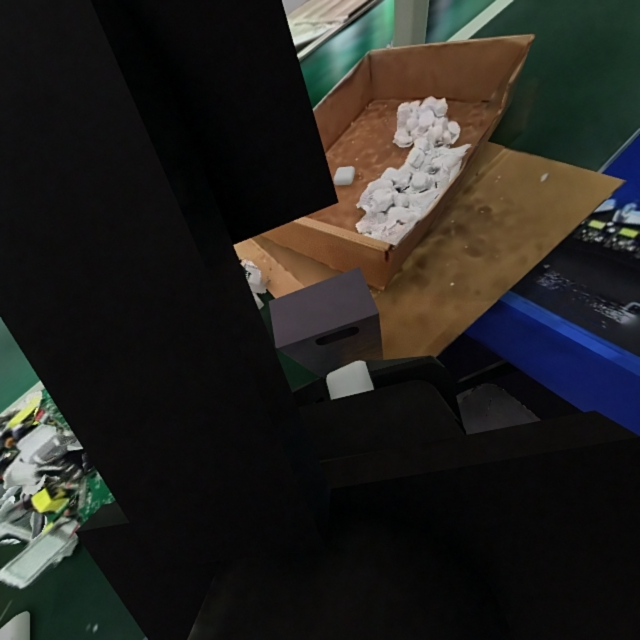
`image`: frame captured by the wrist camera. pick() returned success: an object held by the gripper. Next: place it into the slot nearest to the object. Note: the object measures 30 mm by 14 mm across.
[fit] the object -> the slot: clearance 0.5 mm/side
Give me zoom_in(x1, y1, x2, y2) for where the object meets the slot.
zoom_in(270, 310, 390, 430)
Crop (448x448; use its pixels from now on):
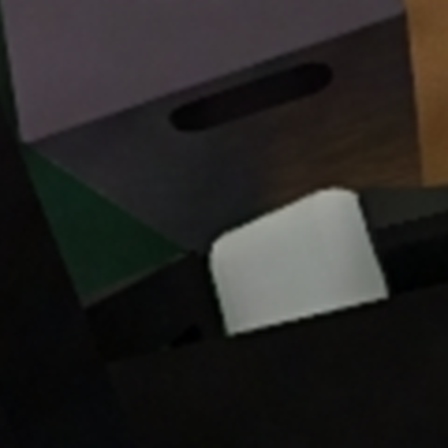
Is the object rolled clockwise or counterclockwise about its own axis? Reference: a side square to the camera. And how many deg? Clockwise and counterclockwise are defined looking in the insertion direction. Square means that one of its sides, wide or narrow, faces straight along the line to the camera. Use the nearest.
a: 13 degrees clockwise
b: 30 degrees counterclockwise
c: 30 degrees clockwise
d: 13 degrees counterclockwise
b
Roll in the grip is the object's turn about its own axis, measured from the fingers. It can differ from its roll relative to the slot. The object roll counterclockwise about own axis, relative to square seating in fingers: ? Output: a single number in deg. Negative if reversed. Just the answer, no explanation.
23
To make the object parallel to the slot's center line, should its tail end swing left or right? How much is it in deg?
0 degrees
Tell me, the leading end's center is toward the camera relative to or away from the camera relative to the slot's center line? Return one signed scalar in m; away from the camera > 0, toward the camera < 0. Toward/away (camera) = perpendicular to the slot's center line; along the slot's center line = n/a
0.0018
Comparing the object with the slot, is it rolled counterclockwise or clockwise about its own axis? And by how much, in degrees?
Counterclockwise, 25 degrees
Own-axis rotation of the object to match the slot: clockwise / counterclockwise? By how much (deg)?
Clockwise, 25 degrees
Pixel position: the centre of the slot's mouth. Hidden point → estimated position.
[251, 98]
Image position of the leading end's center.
[281, 212]
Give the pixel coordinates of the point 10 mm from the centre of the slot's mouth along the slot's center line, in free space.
[266, 148]
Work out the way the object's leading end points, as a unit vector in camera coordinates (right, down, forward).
[-0.24, -0.86, 0.45]
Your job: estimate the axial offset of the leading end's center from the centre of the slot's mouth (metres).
0.0214 m
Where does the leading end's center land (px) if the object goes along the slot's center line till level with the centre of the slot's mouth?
[248, 103]
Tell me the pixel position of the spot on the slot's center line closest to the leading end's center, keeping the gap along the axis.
[284, 209]
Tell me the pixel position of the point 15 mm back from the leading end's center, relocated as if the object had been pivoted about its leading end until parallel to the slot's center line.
[307, 298]
